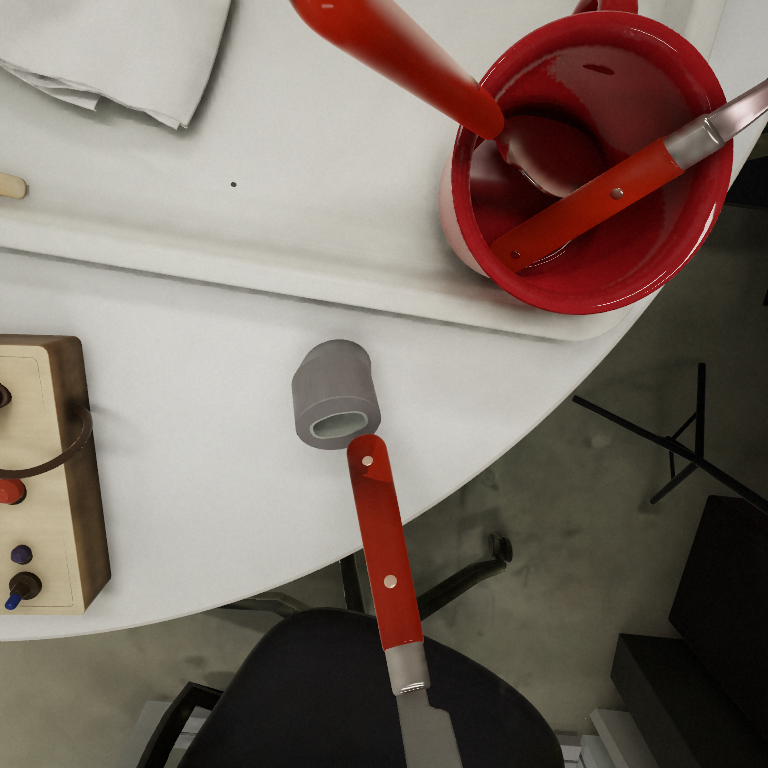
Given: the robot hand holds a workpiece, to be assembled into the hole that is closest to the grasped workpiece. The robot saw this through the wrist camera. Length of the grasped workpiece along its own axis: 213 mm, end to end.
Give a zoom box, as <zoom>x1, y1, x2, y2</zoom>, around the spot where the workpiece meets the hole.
<zoom>270, 410, 480, 620</zoom>
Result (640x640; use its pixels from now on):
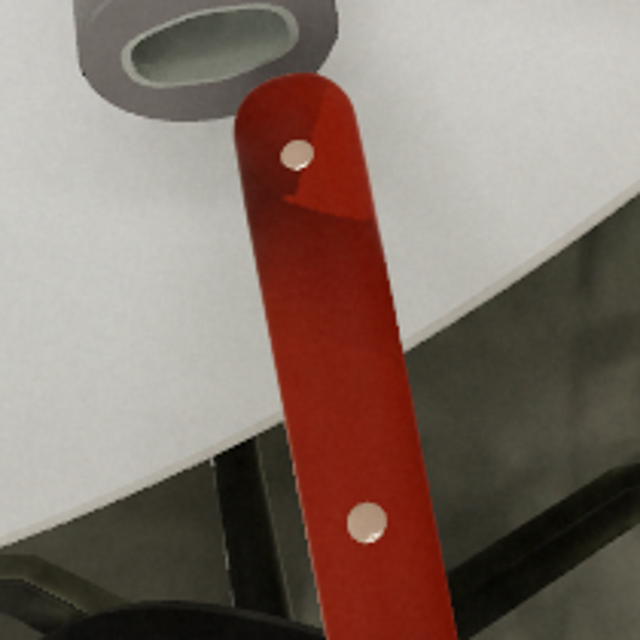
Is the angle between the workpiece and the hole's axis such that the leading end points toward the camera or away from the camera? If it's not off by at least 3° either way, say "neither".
neither
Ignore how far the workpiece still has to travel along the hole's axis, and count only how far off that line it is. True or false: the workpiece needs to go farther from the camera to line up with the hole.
False
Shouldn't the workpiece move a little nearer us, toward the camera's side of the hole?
Yes
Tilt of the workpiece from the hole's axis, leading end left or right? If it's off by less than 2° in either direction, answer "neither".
neither
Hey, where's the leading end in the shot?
[285, 79]
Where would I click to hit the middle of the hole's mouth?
[210, 46]
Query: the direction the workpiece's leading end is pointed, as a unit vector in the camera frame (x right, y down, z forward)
[-0.18, -0.73, 0.65]
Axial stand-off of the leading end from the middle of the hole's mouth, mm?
4 mm
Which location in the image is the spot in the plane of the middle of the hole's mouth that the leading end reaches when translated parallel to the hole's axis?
[281, 56]
